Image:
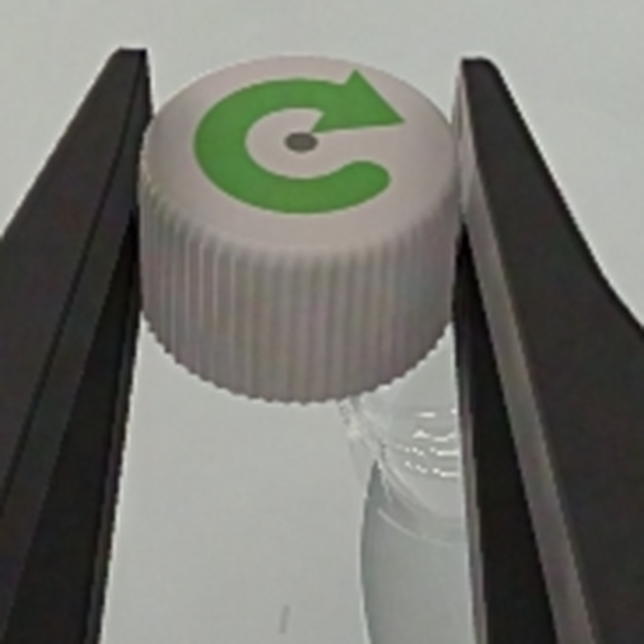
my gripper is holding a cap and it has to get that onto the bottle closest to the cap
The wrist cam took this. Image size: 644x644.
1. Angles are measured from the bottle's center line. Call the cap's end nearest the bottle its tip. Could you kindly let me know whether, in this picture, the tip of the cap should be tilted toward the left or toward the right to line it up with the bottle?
The tip should be tilted toward the right.
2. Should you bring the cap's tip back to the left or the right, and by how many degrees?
The right, 22°
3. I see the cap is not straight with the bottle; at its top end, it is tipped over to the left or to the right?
It is tipped to the right.
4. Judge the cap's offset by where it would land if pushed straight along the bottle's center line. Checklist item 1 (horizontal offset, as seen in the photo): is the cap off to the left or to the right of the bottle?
Left
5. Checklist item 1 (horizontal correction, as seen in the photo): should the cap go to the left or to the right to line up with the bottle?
Right
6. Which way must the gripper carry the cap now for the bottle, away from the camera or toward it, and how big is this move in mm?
Away from the camera, 1.2 mm.
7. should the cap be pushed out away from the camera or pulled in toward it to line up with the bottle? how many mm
pushed out away from the camera, 1.2 mm
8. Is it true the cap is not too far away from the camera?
Yes
